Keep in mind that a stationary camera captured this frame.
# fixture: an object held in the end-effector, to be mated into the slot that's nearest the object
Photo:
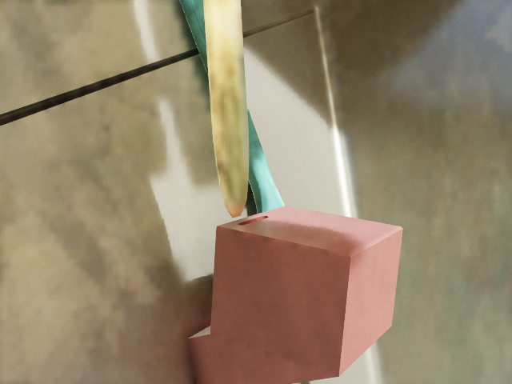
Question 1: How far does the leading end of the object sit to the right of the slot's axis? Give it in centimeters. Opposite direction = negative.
-0.50
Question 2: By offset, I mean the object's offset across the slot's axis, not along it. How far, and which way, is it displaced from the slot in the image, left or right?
5.0 mm left
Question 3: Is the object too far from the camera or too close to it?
Too close to the camera, by 5.6 mm.
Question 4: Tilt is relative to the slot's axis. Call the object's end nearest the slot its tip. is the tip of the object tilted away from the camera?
no
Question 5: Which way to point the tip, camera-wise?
Away from the camera.
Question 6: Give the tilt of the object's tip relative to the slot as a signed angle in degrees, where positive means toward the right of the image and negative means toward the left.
+7°
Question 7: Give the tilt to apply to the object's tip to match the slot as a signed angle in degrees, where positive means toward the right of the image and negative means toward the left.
-7°
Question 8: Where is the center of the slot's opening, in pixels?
[253, 220]
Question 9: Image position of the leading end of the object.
[236, 217]
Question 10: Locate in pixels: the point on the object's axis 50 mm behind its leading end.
[226, 39]
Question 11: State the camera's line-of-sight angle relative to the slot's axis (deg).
77 degrees
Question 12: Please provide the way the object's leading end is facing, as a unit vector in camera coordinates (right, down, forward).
[0.05, 1.00, 0.05]
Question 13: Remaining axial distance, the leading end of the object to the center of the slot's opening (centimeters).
0.20 cm
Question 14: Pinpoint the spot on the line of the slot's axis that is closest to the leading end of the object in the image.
[254, 213]
